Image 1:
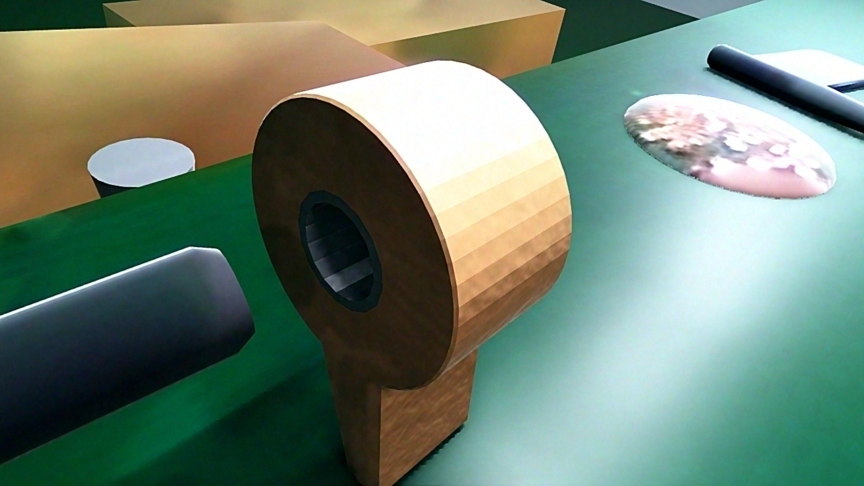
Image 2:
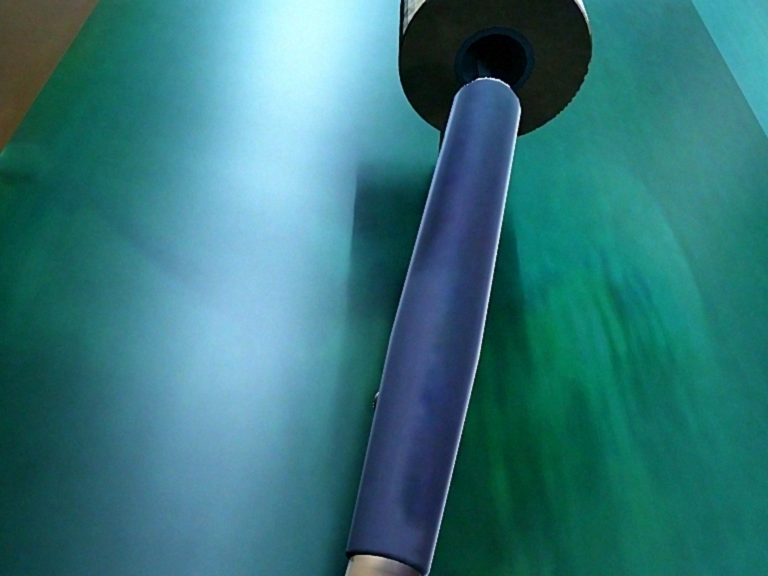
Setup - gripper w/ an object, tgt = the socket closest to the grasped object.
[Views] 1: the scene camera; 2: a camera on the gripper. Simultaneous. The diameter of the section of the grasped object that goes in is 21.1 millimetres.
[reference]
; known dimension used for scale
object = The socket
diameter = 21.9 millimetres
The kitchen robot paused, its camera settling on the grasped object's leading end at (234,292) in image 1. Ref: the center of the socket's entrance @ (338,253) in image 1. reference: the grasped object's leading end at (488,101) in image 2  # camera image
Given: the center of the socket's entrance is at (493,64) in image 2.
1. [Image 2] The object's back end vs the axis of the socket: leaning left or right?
Left
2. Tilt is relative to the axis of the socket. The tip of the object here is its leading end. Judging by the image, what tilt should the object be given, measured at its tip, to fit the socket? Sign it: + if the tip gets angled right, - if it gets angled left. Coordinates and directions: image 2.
-12°
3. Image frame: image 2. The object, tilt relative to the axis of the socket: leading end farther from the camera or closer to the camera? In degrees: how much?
1° closer
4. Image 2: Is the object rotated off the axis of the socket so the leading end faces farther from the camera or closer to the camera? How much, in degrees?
1° closer
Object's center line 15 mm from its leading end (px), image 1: (151,327)
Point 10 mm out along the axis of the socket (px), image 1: (297,272)
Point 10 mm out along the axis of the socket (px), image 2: (496,80)
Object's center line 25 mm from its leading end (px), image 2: (476,152)
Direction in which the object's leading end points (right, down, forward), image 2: [0.22, -0.77, 0.59]
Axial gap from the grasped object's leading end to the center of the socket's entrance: 21.6 mm
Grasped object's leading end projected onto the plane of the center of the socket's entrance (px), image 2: (483,64)
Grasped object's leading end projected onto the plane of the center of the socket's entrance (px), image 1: (327,249)
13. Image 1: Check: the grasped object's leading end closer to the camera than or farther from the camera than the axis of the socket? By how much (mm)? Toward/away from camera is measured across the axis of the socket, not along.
3.1 mm farther
